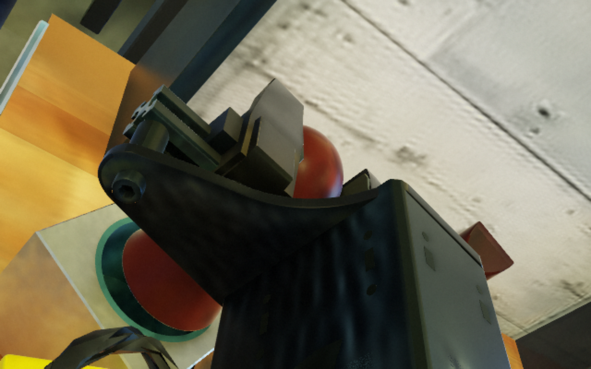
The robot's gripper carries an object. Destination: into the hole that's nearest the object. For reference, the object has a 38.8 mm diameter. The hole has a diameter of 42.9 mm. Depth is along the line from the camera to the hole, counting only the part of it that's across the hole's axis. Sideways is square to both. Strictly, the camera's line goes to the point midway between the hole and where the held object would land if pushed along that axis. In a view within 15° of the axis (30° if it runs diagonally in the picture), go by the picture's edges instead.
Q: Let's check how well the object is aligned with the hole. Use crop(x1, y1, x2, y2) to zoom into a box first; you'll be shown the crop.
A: crop(40, 29, 380, 369)
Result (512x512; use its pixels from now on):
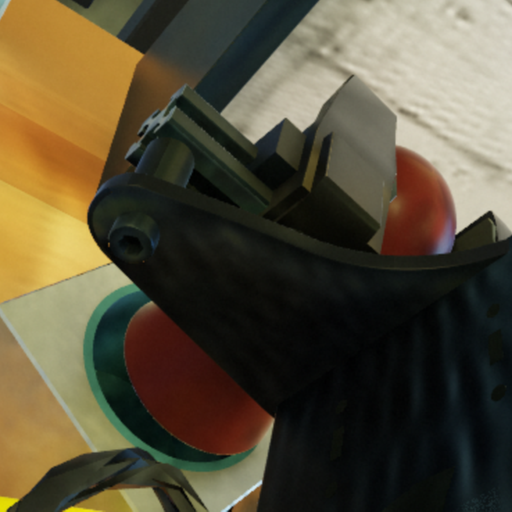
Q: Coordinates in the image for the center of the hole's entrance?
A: (182, 371)
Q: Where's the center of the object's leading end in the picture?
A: (199, 375)
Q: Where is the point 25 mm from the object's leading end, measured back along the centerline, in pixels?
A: (271, 313)
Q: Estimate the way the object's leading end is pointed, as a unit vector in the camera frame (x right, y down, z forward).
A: [-0.68, 0.58, 0.45]
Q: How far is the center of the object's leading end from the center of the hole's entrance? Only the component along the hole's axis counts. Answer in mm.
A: 5.2 mm
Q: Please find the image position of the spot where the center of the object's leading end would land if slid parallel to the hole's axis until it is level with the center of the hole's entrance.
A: (187, 386)
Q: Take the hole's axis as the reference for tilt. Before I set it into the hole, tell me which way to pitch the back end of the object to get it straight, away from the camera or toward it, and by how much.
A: Toward the camera by 5°
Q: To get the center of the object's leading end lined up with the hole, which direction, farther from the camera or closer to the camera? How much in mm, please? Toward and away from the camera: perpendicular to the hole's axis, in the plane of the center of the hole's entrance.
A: 2.0 mm farther
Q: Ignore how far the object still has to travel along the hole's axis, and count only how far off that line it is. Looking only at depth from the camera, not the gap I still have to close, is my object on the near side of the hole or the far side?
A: It's on the near side.
